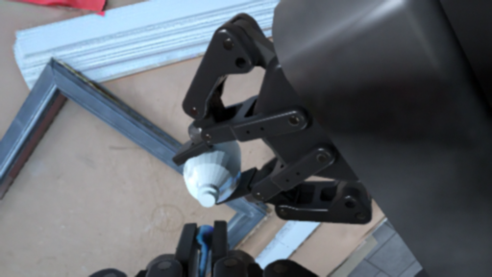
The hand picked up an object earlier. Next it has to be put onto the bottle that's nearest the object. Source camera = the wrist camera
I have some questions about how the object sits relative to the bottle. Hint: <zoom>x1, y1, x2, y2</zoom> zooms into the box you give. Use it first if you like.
<zoom>140, 157, 260, 277</zoom>
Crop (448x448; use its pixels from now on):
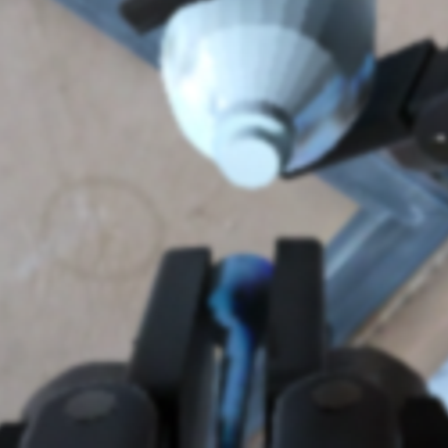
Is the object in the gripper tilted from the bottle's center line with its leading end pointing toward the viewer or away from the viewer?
away
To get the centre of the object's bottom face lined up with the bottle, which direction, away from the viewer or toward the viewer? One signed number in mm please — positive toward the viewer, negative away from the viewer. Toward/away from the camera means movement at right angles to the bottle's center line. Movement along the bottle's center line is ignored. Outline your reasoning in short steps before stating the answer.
Leading end at [244, 294], bottle at [250, 163]
Gap along the axis ≈ 20.0 mm
Pushed straight on, it lands at [254, 213]
Its miss has a component of 49.3 px away from the viewer
Scale that way ≈ 5.49 px/mm
Offset = 49.3 / 5.49 = 9.0 mm
=> 9.0
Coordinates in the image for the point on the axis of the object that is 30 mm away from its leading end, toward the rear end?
[224, 443]
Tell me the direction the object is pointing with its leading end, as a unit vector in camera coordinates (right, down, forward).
[-0.05, -0.27, 0.96]
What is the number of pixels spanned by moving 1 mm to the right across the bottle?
6.4
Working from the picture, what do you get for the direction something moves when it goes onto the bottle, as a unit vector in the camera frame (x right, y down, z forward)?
[-0.05, -0.34, 0.94]
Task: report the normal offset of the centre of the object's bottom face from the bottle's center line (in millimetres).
9.1 mm
